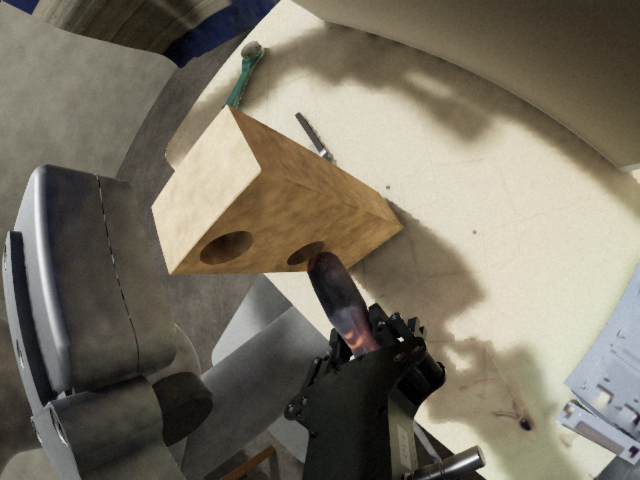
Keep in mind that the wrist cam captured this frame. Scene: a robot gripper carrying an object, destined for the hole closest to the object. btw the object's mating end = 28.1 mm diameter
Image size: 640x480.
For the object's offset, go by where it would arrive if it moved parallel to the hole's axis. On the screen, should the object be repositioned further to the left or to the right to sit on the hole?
It should be repositioned further to the left.
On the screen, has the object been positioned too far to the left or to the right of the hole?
It has been positioned too far to the right.
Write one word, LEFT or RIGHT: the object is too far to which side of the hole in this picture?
RIGHT
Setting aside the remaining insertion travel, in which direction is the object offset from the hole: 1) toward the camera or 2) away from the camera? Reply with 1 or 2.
2
